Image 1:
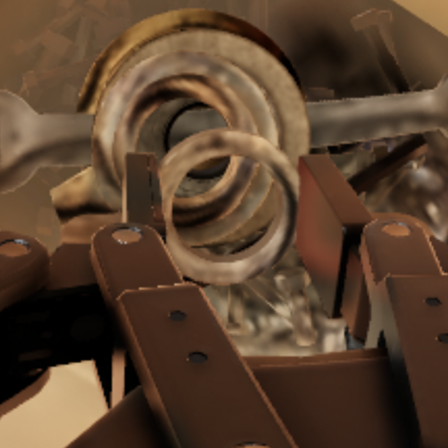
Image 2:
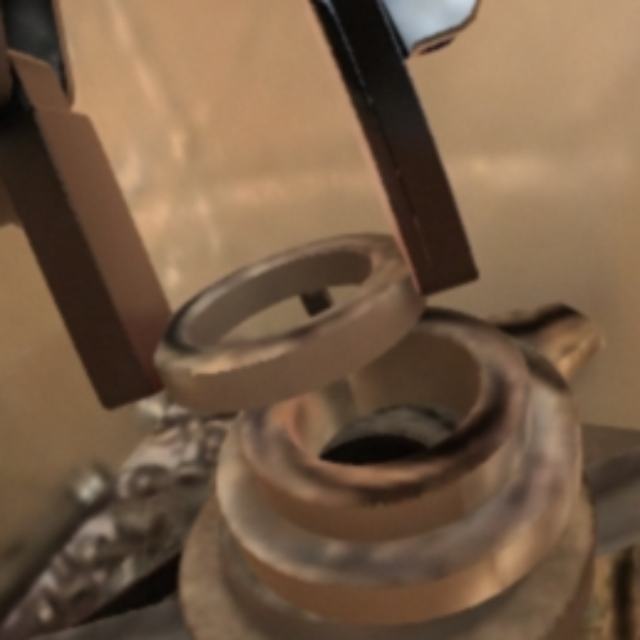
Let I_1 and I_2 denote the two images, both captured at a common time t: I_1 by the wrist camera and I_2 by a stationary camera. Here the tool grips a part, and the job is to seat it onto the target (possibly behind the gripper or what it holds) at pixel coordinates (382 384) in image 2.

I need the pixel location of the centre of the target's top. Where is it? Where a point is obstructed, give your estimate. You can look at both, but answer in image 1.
[184, 151]
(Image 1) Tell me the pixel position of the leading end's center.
[223, 204]
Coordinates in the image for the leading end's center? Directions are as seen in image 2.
[293, 331]
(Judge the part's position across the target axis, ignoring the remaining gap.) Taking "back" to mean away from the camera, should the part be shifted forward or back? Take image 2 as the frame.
forward
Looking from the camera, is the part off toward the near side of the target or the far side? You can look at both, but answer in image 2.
Far side
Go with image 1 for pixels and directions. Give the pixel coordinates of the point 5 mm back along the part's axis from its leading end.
[227, 209]
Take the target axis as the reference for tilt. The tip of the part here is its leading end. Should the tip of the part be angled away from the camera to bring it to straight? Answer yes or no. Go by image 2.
yes
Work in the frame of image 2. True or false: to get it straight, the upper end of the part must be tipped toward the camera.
True
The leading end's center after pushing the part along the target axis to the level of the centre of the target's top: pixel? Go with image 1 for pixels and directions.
[222, 202]
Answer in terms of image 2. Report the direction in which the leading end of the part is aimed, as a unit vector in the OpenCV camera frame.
[0.38, 0.80, 0.47]
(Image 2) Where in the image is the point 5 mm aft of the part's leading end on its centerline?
[279, 297]
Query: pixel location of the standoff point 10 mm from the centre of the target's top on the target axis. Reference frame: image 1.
[186, 154]
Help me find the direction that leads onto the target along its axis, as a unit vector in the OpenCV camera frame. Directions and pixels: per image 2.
[0.32, 0.75, 0.59]
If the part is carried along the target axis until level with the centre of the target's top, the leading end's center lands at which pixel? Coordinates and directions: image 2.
[300, 351]
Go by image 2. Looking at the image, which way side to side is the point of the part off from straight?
Right
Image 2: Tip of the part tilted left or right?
Right
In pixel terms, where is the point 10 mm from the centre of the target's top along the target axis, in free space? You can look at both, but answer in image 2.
[362, 312]
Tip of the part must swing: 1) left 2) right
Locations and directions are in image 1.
2
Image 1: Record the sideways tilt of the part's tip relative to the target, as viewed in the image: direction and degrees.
Left, 4°
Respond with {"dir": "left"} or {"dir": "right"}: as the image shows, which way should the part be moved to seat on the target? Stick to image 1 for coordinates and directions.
{"dir": "left"}
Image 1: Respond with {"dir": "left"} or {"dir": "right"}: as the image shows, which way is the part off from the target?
{"dir": "right"}
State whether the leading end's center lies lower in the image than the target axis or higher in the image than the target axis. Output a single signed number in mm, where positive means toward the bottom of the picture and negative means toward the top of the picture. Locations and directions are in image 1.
12
